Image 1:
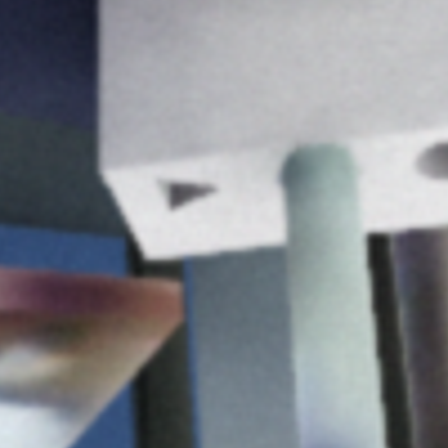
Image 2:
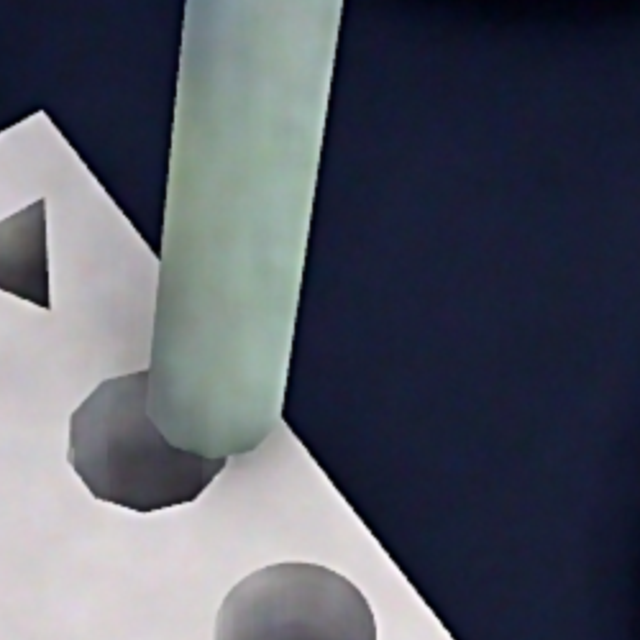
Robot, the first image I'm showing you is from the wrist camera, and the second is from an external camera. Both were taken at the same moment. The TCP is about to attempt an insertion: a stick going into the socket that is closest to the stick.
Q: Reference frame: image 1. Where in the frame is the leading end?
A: [319, 164]
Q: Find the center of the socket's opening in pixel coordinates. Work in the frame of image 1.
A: [318, 175]
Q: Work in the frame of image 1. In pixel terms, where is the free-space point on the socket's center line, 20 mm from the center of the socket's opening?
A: [328, 278]
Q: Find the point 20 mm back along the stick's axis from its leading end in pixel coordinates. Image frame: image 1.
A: [327, 265]
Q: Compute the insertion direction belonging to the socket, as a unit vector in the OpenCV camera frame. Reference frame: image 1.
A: [-0.10, -0.95, 0.28]
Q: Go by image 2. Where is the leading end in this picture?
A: [213, 400]
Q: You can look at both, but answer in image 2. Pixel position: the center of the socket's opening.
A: [148, 440]
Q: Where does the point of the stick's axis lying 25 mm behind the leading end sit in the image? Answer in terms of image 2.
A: [233, 243]
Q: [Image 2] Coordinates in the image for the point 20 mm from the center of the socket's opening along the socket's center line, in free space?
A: [143, 329]
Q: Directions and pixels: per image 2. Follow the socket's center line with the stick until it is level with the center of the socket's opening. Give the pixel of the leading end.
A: [214, 408]
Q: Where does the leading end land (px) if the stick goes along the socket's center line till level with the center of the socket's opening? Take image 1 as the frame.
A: [318, 156]
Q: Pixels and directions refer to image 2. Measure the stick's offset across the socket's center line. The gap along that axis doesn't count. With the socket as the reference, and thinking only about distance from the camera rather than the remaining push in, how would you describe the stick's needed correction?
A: Closer to the camera
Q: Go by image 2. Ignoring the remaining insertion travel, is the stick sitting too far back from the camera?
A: Yes.
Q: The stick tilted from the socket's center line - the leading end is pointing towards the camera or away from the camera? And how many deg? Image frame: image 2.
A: 3° towards
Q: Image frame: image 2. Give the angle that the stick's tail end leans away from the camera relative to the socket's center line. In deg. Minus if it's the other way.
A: 3
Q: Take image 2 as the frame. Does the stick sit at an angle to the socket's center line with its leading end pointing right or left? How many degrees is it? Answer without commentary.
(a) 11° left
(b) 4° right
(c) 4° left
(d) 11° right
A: c
